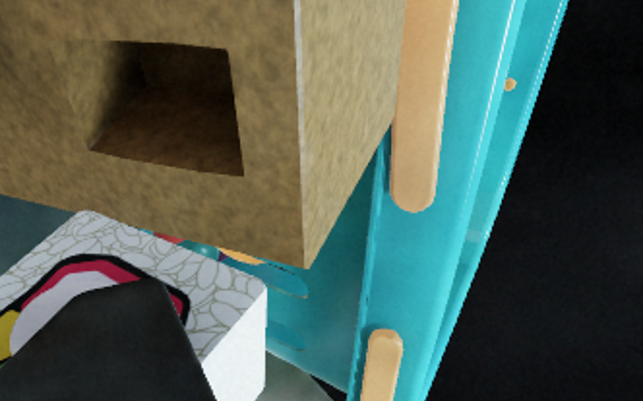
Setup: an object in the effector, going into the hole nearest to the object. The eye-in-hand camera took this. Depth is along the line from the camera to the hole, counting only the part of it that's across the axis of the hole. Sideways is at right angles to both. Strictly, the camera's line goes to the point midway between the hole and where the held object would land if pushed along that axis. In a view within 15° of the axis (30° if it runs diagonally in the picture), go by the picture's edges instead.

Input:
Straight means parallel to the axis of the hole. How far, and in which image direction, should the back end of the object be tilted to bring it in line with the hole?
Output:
9° to the right
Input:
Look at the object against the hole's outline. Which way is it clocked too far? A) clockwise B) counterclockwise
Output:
A
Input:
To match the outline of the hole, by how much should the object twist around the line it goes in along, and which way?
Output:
Anticlockwise, 3°.
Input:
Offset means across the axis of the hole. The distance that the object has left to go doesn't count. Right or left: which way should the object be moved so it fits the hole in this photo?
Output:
left
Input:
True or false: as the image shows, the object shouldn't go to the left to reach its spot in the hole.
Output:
False
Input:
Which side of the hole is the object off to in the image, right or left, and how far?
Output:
Right, 20.7 mm
